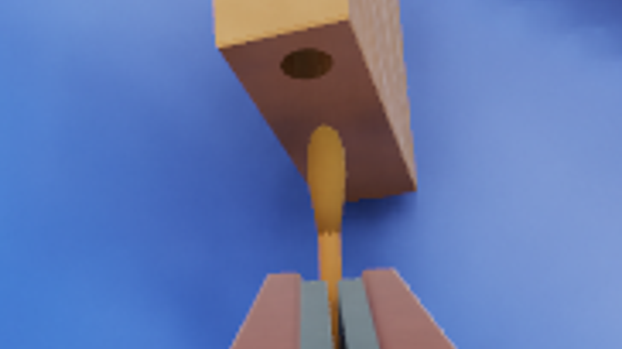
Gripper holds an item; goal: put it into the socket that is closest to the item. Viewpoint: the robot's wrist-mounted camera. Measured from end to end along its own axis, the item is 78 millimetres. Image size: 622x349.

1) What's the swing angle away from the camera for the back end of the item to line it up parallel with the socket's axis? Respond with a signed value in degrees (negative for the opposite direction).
-15
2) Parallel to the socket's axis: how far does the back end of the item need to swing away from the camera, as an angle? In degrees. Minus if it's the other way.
-15
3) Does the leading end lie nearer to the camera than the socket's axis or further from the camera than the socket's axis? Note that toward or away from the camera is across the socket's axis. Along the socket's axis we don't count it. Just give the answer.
further
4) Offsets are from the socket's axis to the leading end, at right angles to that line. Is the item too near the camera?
No
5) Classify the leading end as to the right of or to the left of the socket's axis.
right
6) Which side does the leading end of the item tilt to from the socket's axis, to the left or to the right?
right
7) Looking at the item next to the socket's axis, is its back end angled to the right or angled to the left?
left
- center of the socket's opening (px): (306, 64)
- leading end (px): (324, 126)
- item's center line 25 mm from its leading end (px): (333, 327)
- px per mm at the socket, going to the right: 8.6
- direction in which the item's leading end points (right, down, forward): [-0.04, -1.00, -0.04]
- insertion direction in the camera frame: [-0.07, -0.97, 0.23]
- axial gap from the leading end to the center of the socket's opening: 3 mm
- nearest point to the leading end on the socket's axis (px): (308, 89)
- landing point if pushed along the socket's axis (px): (322, 103)
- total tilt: 15°
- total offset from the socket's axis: 9 mm
